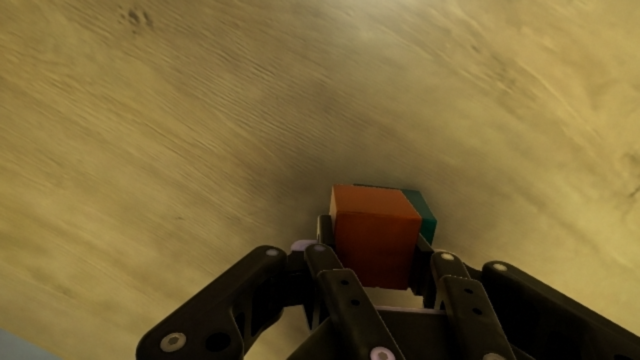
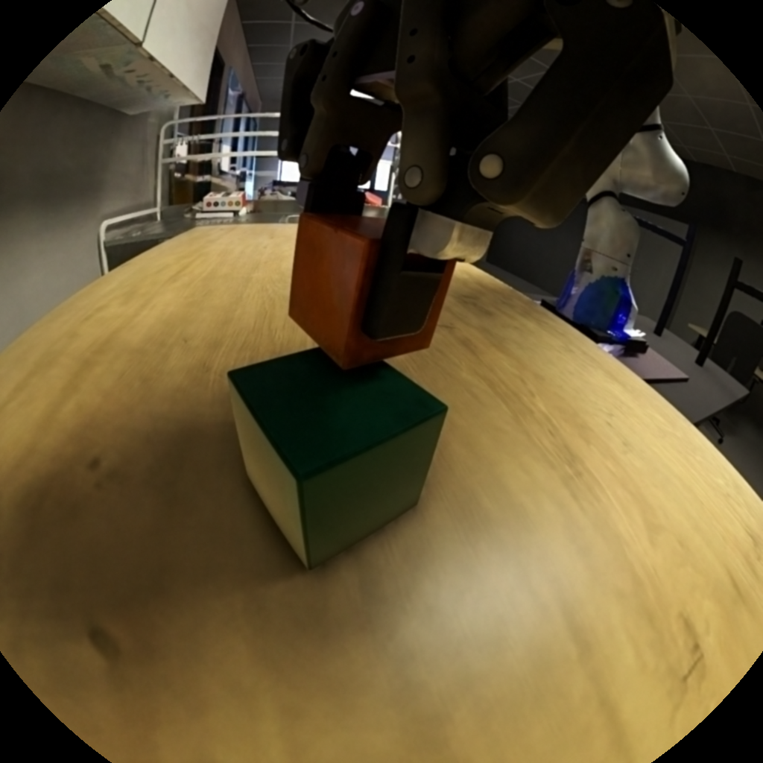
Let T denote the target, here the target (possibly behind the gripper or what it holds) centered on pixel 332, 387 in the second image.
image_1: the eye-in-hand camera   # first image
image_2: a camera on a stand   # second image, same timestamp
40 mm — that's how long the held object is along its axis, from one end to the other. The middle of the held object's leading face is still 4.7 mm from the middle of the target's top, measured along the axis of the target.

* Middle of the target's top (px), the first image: [388, 251]
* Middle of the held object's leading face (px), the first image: [362, 217]
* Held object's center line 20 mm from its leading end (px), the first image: [367, 233]
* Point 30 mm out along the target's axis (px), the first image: [395, 282]
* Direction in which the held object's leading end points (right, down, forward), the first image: [0.00, -0.29, 0.96]
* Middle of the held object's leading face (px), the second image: [357, 331]
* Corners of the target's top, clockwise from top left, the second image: [225, 369], [352, 337], [451, 405], [297, 480]
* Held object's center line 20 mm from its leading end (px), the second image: [368, 280]
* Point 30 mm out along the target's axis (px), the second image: [339, 288]
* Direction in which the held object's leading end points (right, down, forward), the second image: [-0.21, 0.80, 0.57]
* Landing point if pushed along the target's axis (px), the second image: [356, 343]
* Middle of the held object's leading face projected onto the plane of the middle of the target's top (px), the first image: [361, 214]
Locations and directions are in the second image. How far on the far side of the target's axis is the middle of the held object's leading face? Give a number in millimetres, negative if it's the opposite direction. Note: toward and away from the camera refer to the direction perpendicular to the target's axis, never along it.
30.2
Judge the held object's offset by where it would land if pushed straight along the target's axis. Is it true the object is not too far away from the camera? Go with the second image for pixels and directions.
No
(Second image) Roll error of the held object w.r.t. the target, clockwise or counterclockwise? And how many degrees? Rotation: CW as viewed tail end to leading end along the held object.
0°
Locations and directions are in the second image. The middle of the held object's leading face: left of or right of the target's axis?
Right
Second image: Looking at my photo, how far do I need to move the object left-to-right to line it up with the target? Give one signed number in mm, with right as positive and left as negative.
-6.7 mm
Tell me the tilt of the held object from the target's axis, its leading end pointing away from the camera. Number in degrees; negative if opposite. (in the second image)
3
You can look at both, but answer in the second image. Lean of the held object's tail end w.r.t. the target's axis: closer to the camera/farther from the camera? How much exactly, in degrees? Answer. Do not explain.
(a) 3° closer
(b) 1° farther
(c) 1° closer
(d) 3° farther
a
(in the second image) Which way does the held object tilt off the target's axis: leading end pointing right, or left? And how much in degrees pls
5° left
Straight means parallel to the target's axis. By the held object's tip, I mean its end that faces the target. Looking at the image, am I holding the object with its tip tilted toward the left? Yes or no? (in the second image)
Yes
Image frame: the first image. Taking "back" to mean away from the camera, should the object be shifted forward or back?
back
